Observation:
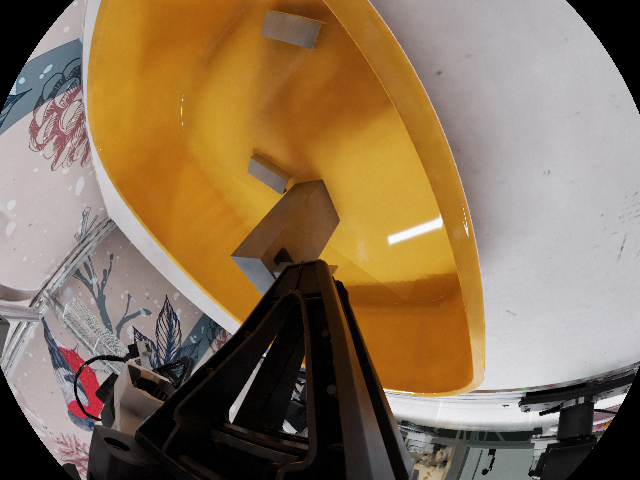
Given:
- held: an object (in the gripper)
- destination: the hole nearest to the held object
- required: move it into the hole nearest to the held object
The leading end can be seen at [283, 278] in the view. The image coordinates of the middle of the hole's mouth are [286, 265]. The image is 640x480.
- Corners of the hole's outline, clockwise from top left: [283, 245], [298, 269], [289, 283], [273, 259]
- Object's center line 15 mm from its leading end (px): [312, 282]
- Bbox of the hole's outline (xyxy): [273, 245, 298, 283]
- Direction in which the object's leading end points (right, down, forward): [-0.84, 0.01, 0.54]
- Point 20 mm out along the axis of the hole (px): [326, 268]
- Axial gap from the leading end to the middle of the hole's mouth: 1 mm
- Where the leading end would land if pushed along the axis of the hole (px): [280, 278]
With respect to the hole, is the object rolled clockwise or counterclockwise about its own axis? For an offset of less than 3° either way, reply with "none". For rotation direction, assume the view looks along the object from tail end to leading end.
Clockwise
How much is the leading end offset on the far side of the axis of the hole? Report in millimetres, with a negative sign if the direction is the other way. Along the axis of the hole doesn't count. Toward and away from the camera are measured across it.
-3
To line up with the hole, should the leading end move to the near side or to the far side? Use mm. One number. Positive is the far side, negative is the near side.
3
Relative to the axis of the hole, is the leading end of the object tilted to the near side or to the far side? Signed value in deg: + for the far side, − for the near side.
-1.1
